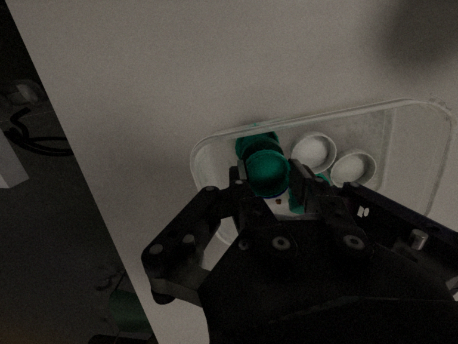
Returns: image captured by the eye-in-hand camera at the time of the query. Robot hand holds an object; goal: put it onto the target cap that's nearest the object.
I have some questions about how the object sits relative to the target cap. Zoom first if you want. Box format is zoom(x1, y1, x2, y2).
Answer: zoom(210, 110, 310, 210)
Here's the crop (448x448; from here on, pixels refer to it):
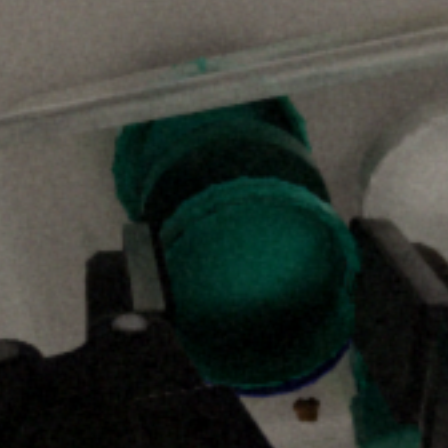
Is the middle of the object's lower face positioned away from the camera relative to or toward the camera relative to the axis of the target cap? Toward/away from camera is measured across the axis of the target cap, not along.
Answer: Away
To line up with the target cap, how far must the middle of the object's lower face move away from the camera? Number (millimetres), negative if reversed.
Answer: -7.0
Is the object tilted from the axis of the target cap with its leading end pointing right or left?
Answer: Left
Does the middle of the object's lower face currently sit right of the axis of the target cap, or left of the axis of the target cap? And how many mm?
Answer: 0.7 mm right
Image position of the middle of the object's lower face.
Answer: [246, 269]
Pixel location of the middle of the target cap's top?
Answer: [236, 229]
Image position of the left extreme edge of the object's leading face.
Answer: [147, 290]
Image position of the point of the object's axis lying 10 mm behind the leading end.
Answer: [255, 292]
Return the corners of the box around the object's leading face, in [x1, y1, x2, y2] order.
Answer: [146, 173, 348, 354]
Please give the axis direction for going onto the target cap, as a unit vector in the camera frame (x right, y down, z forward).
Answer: [0.08, -0.47, 0.88]
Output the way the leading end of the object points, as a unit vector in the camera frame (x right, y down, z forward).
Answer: [0.00, -0.45, 0.89]
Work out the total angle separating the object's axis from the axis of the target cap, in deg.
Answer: 5.0
